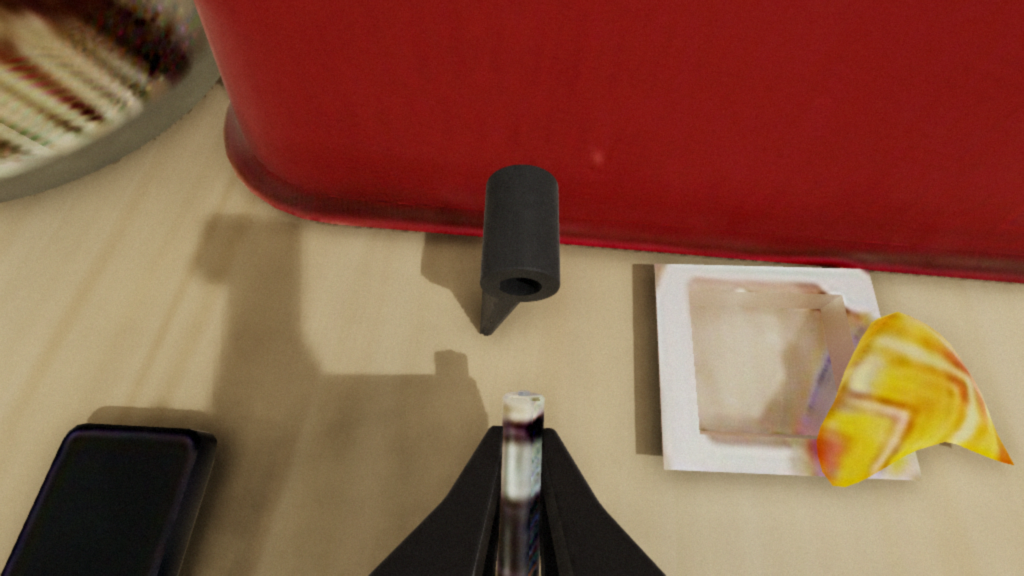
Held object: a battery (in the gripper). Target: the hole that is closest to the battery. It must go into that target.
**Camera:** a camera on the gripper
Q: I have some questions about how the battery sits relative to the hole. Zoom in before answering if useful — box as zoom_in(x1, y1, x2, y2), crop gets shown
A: zoom_in(410, 240, 740, 570)
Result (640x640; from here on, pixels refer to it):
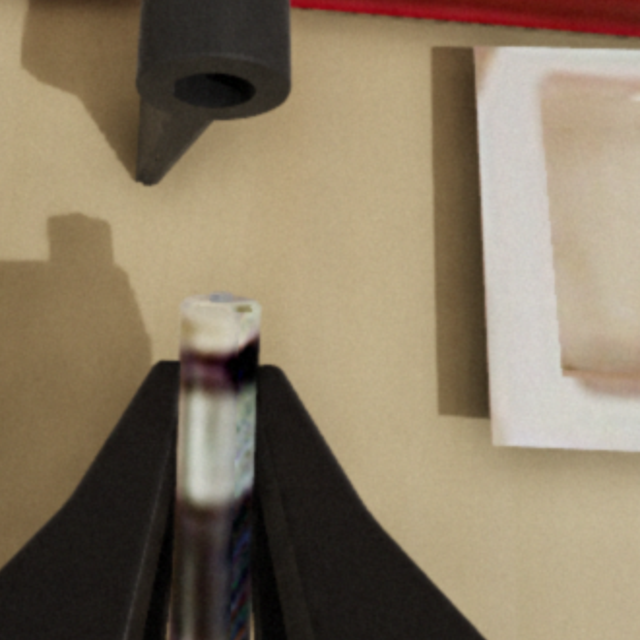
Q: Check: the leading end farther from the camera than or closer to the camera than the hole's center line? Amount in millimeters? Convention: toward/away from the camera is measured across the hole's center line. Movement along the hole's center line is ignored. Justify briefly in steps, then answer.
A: Leading end at (220, 293), hole at (213, 91)
Gap along the axis ≈ 28.5 mm
Pushed straight in, it lands at (224, 90)
Its miss has a component of 1.0 px closer to the camera
Scale that way ≈ 2.92 px/mm
Offset = 1.0 / 2.92 = 0.3 mm
Answer: Closer, 0.3 mm
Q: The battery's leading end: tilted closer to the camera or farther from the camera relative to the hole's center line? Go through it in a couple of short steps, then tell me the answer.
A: If it were straight, the battery would be seen about 79° from end-on
It's seen about 99° from end-on
Its tail end leans 99 - 79 = 20° farther from the camera, so its leading end points closer to the camera
Answer: Closer
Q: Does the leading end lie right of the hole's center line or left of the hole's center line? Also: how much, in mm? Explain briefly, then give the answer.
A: Leading end at (220, 293), hole at (213, 91)
Gap along the axis ≈ 28.5 mm
Pushed straight in, it lands at (224, 90)
Its miss has a component of 10.8 px right
Scale that way ≈ 7.03 px/mm
Offset = 10.8 / 7.03 = 1.5 mm
Answer: Right, 1.5 mm
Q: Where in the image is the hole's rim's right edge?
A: (256, 92)
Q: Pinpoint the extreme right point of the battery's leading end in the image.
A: (261, 294)
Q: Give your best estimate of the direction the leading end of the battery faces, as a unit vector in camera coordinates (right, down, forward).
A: [0.04, -1.00, 0.07]
